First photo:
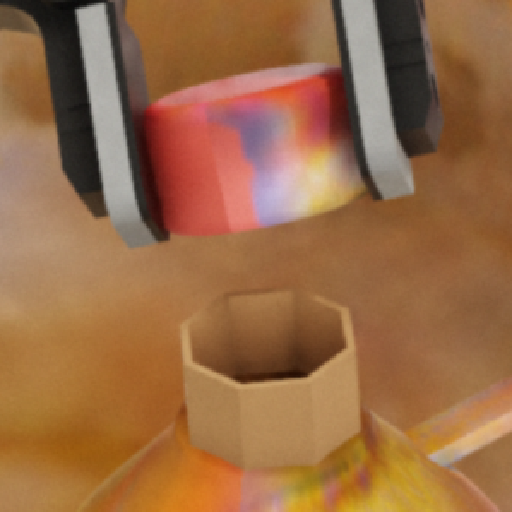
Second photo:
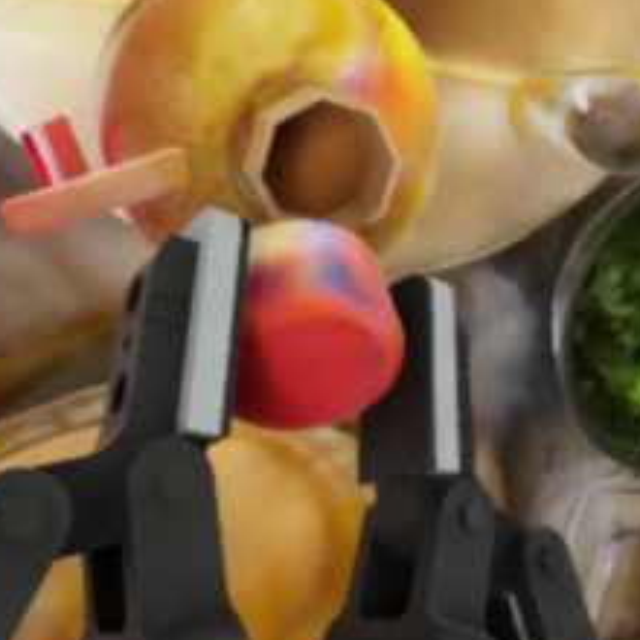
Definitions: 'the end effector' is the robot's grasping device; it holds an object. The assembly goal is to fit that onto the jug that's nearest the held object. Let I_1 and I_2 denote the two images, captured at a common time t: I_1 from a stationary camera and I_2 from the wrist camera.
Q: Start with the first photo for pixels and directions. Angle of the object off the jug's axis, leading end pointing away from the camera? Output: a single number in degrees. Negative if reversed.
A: -25
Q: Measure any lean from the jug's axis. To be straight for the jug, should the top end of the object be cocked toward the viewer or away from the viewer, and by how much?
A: Toward the viewer, 25°
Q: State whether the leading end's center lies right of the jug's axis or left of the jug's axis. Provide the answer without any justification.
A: right
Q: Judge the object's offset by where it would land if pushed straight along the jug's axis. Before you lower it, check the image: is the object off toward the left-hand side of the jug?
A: No
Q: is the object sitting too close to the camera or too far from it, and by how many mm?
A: too far from the camera, 24 mm
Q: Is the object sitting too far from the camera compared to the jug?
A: Yes
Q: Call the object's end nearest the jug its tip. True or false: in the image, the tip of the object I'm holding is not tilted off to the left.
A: True
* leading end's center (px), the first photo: [270, 211]
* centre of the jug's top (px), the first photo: [266, 335]
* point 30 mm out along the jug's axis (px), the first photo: [257, 182]
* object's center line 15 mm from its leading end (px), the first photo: [251, 124]
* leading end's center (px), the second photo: [289, 290]
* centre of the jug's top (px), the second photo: [329, 169]
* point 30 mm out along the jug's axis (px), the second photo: [369, 194]
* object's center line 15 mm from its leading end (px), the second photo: [303, 346]
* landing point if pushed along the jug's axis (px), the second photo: [282, 278]
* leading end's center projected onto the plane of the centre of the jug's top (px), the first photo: [272, 254]
